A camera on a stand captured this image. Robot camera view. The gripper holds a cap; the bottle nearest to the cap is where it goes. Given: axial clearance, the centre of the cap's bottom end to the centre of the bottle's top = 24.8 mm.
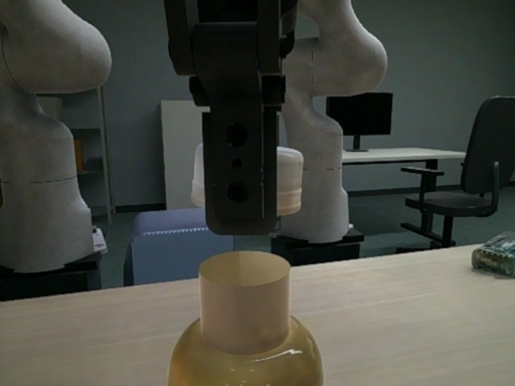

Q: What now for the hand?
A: Swing the cap's top 5.1° to the left, pivoting on its lower end. Shift the cap 0.1 cm to the left and 0.2 cm nearer to the camera. Then push it straight on.
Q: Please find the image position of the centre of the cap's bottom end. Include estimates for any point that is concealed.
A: [246, 202]
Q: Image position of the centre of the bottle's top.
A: [244, 266]
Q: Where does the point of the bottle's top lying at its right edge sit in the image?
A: [290, 265]
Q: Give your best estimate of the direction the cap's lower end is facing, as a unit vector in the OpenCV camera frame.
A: [-0.08, 0.98, 0.18]
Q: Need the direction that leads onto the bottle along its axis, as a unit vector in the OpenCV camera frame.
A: [0.01, 0.98, 0.19]
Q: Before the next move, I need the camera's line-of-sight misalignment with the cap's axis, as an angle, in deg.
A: 78.2
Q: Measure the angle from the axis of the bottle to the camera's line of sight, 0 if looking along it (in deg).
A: 68.0
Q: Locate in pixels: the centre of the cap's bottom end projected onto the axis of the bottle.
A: [243, 203]
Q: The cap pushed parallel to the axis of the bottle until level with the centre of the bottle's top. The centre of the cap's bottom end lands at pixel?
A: [246, 264]
